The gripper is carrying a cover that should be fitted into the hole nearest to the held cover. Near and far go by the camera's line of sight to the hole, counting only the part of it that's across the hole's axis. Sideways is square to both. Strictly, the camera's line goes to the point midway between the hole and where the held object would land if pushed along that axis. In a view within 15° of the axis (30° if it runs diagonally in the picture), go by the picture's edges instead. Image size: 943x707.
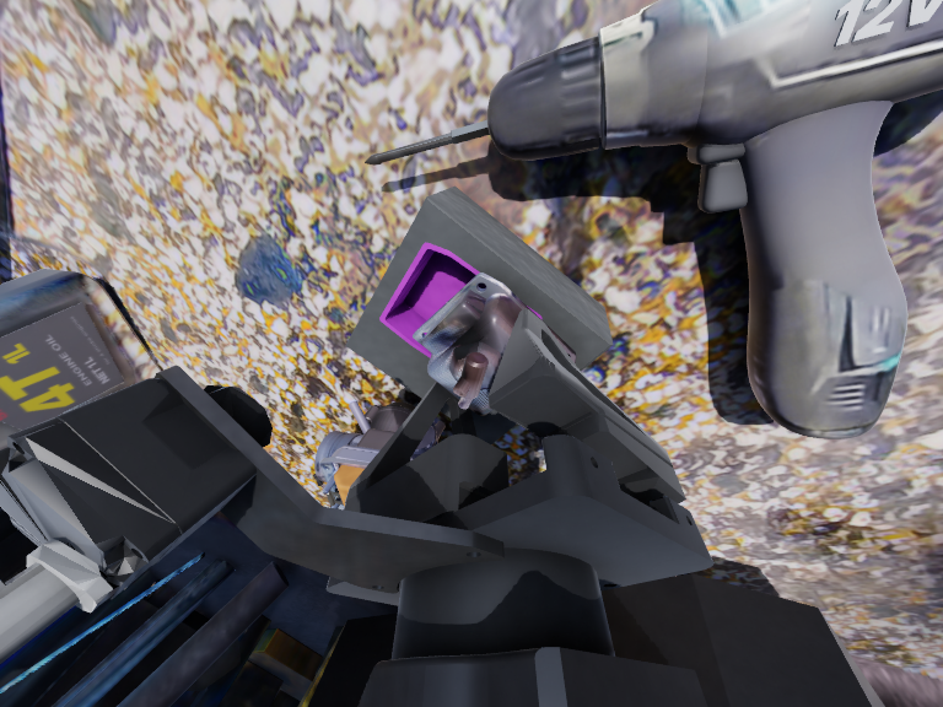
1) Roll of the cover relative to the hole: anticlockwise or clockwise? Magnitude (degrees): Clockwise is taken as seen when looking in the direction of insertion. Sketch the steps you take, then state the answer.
Across its leading end, its midline runs from (448,300) to (534,382)
Matched to the hole, that would run from (441,308) to (542,376)
So it's rolled about 10° clockwise
Answer: clockwise, 10°
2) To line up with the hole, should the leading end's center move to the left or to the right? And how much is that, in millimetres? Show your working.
Leading end at (494,343), hole at (456,321)
Gap along the axis ≈ 9.1 mm
Pushed straight in, it lands at (497,335)
Its miss has a component of 42.6 px to the right
Scale that way ≈ 1.79 px/mm
Offset = 42.6 / 1.79 = 23.8 mm
Answer: left, 23.8 mm
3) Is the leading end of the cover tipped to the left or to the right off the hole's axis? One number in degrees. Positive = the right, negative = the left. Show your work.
Leading end at (494,343)
30 mm back along its center line: (486,378)
If it were straight, that would be at (482,375)
The difference has a component of 5.4 px to the right
At about 2.15 px/mm, that's 5.4 / 2.15 = 2.5 mm
Its tail end leans asin(2.5 / 30) = 5° that way, so its leading end points to the left
Answer: -5
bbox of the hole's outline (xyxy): [383, 238, 539, 387]
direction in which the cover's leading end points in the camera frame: [0.17, -0.57, 0.81]
